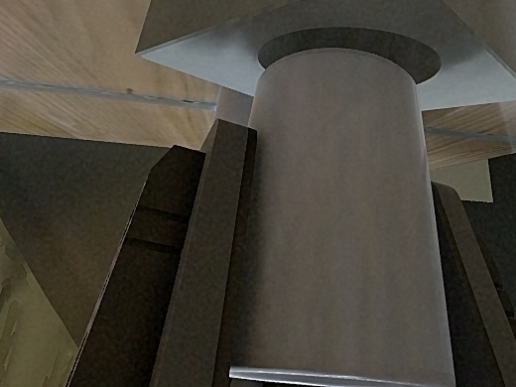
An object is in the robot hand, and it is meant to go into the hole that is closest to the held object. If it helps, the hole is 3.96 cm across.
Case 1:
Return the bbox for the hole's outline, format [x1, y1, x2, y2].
[257, 27, 440, 92]
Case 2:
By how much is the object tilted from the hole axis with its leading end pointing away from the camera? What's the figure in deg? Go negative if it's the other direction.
16
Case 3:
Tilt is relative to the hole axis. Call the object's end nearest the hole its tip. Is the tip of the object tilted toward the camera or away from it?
away
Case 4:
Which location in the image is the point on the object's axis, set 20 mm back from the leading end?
[332, 196]
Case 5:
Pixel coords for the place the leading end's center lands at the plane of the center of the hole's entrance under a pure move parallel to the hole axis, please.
[338, 64]
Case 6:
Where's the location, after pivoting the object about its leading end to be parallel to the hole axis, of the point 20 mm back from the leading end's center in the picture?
[331, 203]
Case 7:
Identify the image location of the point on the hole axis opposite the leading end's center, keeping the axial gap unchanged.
[346, 98]
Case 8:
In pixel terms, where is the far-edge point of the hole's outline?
[346, 92]
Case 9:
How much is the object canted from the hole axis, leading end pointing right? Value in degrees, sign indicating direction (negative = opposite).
-1
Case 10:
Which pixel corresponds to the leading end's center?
[336, 97]
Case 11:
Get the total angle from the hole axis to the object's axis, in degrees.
16
